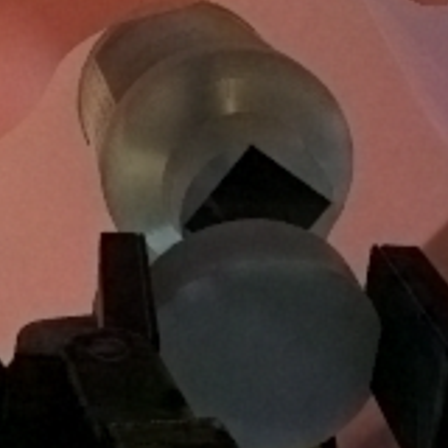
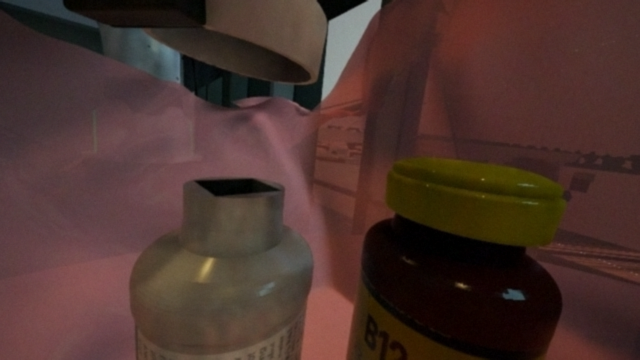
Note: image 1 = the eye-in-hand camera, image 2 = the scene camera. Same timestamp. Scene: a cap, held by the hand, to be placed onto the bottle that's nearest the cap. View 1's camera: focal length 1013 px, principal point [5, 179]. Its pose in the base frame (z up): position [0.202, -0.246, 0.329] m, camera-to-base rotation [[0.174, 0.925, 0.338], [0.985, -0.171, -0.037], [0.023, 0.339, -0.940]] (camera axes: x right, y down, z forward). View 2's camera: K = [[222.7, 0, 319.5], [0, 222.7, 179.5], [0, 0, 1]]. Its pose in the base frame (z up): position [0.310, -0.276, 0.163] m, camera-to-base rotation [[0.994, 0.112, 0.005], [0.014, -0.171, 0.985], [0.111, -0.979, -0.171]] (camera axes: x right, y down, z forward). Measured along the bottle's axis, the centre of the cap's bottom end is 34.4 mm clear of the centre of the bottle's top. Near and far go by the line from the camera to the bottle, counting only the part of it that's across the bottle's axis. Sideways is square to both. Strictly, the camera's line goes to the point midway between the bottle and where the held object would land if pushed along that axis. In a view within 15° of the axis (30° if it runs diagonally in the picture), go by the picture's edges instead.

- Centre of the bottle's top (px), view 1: [257, 214]
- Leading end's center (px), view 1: [242, 322]
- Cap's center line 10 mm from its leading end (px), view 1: [256, 358]
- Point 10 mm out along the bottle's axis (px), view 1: [271, 234]
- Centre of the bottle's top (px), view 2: [237, 185]
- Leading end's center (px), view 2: [240, 61]
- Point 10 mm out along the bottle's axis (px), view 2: [239, 154]
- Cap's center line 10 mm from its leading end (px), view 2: [246, 16]
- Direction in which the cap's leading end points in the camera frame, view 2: [-0.20, 0.96, 0.21]
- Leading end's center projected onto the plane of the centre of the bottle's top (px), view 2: [234, 195]
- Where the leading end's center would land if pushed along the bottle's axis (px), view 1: [200, 240]

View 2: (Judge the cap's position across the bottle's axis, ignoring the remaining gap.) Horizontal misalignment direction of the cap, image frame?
left

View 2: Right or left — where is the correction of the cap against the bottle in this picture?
Right

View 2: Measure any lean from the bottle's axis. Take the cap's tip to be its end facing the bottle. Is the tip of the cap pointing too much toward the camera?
No

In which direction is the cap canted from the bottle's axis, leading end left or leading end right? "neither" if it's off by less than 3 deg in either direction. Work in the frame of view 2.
Left

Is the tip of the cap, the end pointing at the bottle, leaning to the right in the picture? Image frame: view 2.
No

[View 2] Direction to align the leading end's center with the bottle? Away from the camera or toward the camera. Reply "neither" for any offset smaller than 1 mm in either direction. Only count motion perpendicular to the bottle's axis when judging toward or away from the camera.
Away

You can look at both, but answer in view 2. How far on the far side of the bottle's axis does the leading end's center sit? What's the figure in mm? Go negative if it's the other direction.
-12.2
